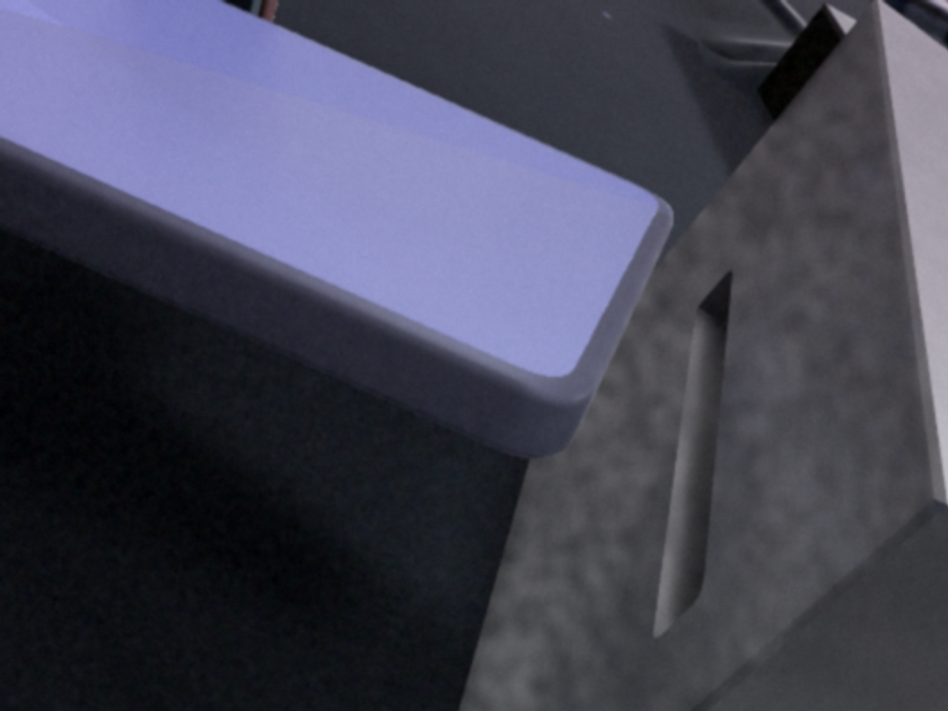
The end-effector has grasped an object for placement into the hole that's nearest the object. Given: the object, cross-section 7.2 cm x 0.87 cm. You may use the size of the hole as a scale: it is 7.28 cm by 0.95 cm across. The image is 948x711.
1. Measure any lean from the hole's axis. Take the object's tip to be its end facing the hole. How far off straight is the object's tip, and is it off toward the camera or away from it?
13°, toward the camera

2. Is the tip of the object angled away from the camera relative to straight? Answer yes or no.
no

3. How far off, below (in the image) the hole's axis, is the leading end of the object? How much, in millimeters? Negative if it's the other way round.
-7.0

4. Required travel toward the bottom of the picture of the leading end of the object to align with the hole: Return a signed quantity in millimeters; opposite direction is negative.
7.0

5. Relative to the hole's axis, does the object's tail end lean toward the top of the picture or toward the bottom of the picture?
down

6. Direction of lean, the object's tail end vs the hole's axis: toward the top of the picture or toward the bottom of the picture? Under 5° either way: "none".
down

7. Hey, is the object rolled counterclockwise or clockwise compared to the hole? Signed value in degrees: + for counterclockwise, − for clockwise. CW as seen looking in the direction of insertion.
7

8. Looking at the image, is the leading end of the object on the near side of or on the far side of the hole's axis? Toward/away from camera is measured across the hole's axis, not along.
near side

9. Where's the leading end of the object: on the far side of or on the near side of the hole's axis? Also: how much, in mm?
9.1 mm to the near side
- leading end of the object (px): (631, 315)
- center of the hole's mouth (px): (698, 424)
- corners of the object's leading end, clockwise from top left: (681, 205), (658, 257), (559, 472), (590, 402)
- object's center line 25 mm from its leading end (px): (442, 231)
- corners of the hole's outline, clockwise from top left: (733, 265), (702, 595), (651, 643), (696, 307)
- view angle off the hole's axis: 73°
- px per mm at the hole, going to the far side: 2.3
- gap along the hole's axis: 17.5 mm
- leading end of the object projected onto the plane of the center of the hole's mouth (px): (747, 390)
